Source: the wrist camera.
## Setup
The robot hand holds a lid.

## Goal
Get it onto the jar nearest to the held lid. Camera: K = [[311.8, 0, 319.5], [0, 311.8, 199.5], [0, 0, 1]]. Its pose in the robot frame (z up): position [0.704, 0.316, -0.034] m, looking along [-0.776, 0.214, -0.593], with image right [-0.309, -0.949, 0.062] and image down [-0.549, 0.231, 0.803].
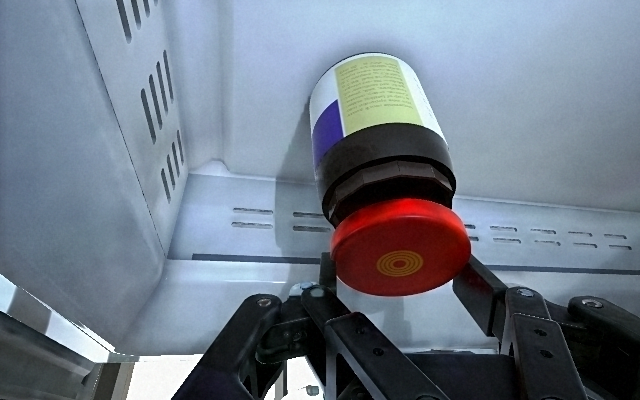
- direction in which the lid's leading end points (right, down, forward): [0.02, -0.70, 0.72]
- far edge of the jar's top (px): (397, 242)
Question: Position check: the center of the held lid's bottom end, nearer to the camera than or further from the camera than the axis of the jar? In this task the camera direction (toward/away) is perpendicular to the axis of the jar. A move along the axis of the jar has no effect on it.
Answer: further
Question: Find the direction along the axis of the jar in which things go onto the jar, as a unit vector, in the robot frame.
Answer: [0.00, 0.00, -1.00]
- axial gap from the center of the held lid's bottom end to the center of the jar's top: 9 mm
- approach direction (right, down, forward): [-0.06, -0.80, 0.59]
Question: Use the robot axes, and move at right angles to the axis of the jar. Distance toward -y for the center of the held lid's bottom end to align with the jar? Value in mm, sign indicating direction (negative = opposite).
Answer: 1
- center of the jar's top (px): (390, 215)
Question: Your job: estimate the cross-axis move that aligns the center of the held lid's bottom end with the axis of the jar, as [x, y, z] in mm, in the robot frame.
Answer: [13.7, -1.0, 0.0]
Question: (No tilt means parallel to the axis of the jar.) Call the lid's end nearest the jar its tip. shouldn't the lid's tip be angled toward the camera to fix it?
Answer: yes
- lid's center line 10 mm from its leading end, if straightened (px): (400, 264)
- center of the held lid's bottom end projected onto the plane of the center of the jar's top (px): (392, 229)
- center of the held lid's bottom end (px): (395, 245)
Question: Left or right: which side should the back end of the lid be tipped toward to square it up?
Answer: Right
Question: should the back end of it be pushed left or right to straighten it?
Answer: right
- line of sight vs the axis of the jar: 58°
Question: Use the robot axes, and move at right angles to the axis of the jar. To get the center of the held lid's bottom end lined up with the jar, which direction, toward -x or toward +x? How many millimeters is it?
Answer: +x, 14 mm
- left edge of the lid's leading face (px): (332, 255)
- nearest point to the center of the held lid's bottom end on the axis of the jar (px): (394, 231)
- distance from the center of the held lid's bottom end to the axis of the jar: 14 mm
